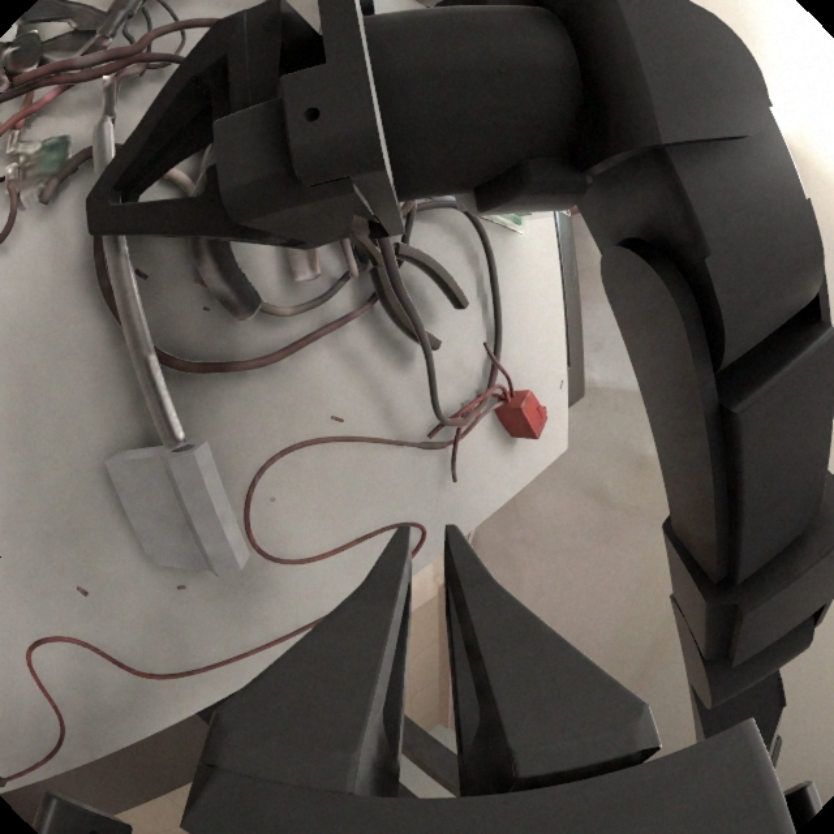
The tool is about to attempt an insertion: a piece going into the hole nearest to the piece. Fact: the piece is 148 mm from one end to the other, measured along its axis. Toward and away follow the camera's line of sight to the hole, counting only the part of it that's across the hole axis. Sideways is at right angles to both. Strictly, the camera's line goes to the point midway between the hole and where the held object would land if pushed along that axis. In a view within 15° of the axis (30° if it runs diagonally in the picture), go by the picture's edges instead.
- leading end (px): (177, 450)
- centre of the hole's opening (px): (182, 448)
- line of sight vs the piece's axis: 77°
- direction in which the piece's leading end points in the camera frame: [0.21, 0.92, 0.34]
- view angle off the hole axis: 75°
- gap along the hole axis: 1.6 mm
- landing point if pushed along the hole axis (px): (179, 454)

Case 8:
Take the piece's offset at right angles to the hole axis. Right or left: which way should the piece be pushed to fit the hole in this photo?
It should be pushed to the right.

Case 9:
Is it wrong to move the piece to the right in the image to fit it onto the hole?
No

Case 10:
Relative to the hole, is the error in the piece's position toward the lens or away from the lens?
Toward the lens

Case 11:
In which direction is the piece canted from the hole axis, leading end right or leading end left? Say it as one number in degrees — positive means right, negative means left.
4
